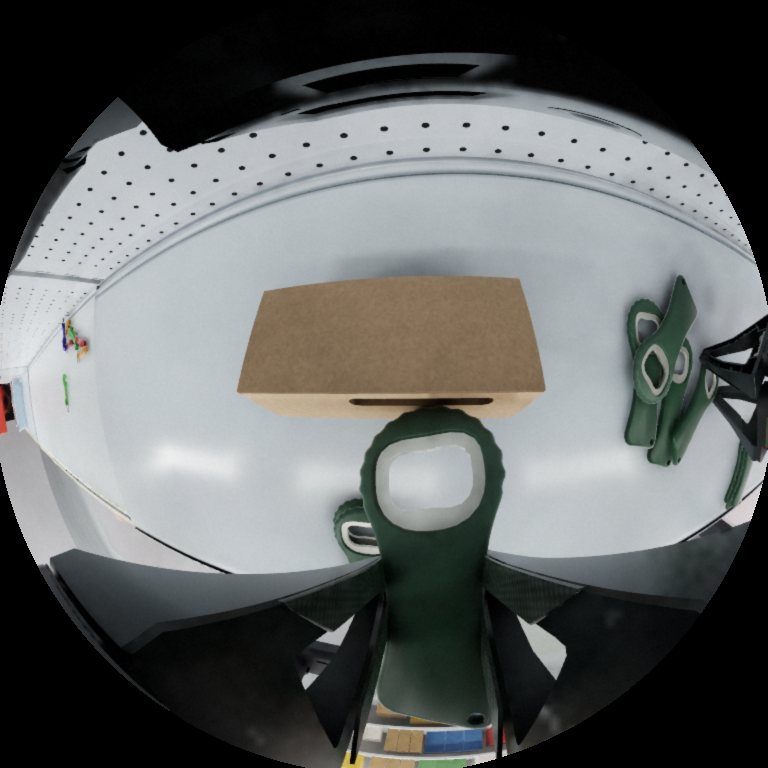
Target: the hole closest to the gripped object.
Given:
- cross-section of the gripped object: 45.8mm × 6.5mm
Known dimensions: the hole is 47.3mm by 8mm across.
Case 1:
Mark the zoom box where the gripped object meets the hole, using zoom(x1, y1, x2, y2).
zoom(160, 300, 600, 740)
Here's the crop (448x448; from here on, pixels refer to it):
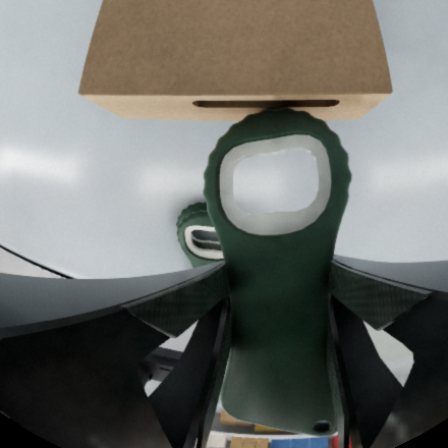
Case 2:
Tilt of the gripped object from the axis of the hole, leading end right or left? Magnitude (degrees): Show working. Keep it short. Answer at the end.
Leading end at [267, 109]
50 mm back along its center line: [281, 268]
If it were straight, that would be at [263, 262]
The difference has a component of 16.6 px right
At about 3.42 px/mm, that's 16.6 / 3.42 = 4.9 mm
Its tail end leans asin(4.9 / 50) = 6° that way, so its leading end points left
=> 6° left
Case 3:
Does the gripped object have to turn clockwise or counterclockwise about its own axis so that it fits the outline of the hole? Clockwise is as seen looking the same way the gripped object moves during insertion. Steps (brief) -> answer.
Across its leading end, its midline runs from [245, 114] to [289, 104]
Matched to the hole, that would run from [244, 112] to [289, 107]
So it's rolled about 16° counterclockwise
=> clockwise
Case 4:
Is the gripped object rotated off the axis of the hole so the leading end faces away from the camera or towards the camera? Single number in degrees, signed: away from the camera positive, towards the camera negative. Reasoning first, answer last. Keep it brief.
If it were straight, the gripped object would be seen about 74° from end-on
It's seen about 63° from end-on
Its tail end leans 74 - 63 = 11° towards the camera, so its leading end points away from the camera
=> 11
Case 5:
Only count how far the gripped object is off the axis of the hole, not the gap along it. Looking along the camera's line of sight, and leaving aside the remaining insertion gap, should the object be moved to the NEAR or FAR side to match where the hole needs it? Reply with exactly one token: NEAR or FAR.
NEAR
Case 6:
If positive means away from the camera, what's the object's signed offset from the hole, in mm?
+4.6 mm
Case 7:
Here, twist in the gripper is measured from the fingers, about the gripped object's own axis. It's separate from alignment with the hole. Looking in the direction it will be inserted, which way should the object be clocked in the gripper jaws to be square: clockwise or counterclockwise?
Clockwise
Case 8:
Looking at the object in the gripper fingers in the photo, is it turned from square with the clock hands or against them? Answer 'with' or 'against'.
against
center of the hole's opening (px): [266, 104]
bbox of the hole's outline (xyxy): [192, 99, 338, 107]
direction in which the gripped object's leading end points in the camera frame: [-0.03, -0.84, 0.55]
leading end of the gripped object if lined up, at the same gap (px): [266, 106]
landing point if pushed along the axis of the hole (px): [267, 108]
